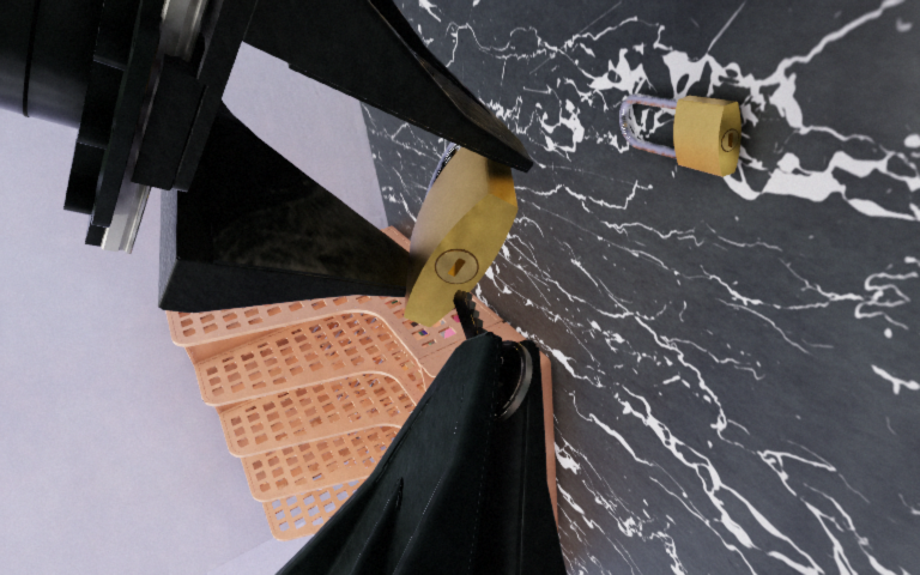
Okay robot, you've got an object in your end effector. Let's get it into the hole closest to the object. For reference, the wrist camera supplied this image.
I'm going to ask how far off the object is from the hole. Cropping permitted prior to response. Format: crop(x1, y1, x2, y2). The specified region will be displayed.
crop(410, 230, 530, 350)
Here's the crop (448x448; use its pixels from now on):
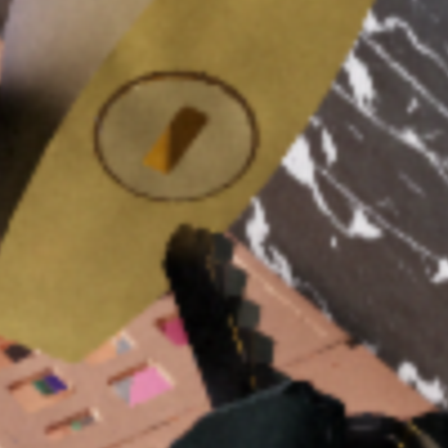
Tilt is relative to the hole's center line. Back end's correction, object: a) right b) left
b
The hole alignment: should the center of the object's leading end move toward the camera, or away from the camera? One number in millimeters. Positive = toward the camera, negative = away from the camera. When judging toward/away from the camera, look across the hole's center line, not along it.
-0.5
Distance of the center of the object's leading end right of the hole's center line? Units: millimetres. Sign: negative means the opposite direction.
0.3
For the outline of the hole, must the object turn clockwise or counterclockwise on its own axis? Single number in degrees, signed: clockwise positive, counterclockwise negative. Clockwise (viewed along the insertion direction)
-10
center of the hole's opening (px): [176, 140]
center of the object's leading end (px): [183, 236]
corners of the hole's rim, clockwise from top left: [183, 102], [212, 115], [169, 176], [140, 164]
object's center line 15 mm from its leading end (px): [236, 374]
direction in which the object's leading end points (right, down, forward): [-0.22, -0.56, 0.80]
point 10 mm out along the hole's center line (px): [178, 228]
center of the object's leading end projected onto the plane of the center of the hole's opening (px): [180, 134]
